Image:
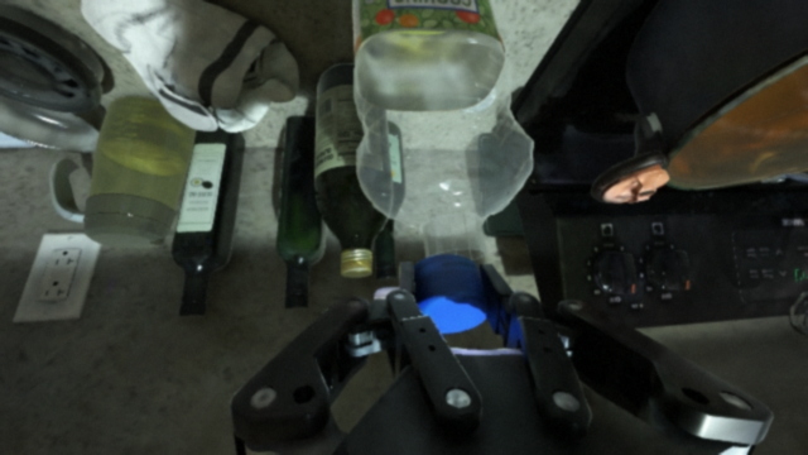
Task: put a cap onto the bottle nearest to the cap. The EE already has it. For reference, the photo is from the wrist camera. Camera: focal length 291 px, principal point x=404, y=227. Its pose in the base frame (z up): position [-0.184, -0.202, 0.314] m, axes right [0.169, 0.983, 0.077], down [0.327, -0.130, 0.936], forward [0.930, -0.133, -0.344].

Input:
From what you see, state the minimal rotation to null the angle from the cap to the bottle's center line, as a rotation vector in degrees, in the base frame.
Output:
[0, 25, 0]
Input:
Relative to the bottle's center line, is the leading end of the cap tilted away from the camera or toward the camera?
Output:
away
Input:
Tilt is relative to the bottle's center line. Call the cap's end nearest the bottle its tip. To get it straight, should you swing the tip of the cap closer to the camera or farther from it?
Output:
closer
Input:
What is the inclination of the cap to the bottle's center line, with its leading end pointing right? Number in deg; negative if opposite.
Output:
0
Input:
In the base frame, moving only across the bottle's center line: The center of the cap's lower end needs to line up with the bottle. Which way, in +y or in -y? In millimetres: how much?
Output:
+y, 8.7 mm
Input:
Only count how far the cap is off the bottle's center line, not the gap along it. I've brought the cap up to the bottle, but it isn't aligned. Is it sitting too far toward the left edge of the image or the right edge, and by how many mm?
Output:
The left edge, 8.7 mm
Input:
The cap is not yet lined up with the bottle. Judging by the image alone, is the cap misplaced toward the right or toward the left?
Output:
Toward the left
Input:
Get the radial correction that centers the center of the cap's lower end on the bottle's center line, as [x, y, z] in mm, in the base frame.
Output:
[0.8, 8.7, 0.0]
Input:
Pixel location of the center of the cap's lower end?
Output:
x=443, y=275
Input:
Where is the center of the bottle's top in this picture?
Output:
x=455, y=257
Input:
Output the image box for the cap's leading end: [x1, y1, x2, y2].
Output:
[408, 252, 479, 294]
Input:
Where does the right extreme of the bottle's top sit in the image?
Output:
x=486, y=253
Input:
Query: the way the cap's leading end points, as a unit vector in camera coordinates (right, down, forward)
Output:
[-0.01, -0.71, 0.70]
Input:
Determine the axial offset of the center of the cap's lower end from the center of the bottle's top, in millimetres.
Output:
10.3 mm
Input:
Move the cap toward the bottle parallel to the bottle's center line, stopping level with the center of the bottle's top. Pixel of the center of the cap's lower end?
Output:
x=441, y=258
